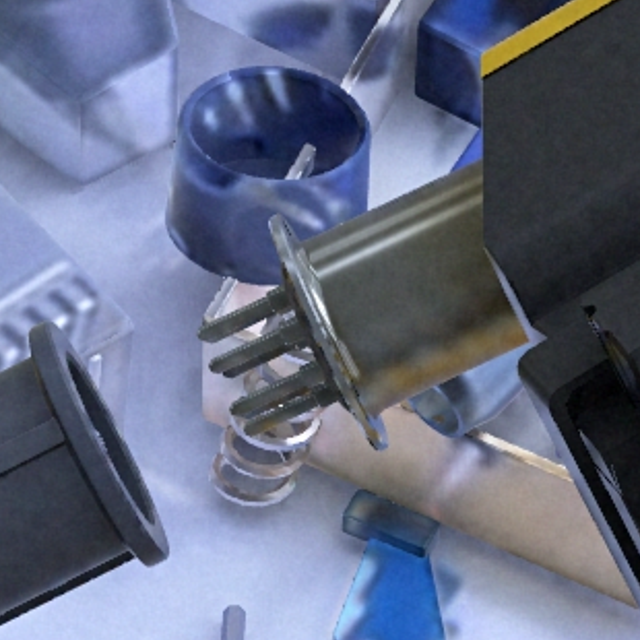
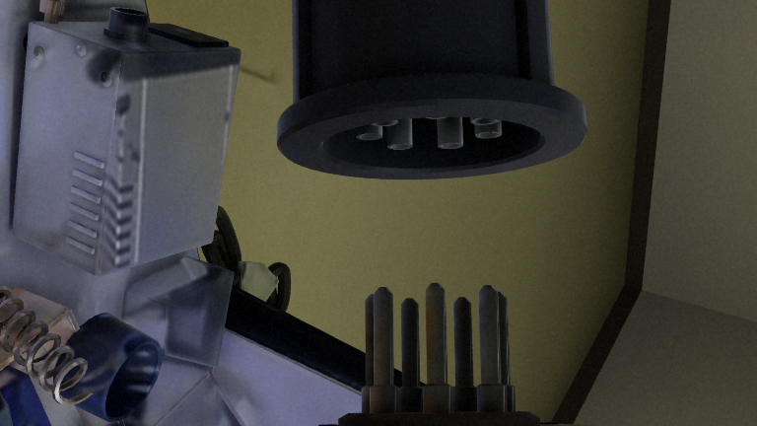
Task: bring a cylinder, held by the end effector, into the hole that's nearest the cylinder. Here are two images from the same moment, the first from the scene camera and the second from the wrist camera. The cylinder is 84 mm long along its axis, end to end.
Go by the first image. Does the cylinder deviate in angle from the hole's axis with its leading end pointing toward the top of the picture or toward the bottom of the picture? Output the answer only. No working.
up

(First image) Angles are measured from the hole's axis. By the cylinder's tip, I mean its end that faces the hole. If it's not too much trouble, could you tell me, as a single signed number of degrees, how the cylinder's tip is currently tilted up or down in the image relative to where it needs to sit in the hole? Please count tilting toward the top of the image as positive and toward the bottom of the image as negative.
+2°

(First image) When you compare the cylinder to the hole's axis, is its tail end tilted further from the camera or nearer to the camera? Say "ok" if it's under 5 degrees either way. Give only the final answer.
ok

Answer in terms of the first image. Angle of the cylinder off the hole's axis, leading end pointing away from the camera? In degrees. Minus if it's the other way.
1

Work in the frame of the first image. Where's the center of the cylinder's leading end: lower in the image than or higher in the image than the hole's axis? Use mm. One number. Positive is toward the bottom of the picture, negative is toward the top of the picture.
0.0
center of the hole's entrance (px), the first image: [109, 438]
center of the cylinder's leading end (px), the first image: [221, 382]
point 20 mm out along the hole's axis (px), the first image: [269, 358]
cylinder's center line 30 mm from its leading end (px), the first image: [465, 268]
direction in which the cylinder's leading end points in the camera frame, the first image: [-0.90, 0.42, 0.11]
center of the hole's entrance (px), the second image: [431, 147]
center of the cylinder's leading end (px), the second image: [435, 291]
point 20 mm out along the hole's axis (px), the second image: [437, 354]
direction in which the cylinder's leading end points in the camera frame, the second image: [-0.01, -0.98, 0.20]
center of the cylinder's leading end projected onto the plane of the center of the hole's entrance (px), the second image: [430, 147]
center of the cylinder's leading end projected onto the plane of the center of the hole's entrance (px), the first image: [109, 438]

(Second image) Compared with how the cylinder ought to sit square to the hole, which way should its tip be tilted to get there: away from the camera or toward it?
Toward it

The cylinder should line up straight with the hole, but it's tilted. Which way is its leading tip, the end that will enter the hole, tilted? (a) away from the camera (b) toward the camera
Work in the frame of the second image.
a
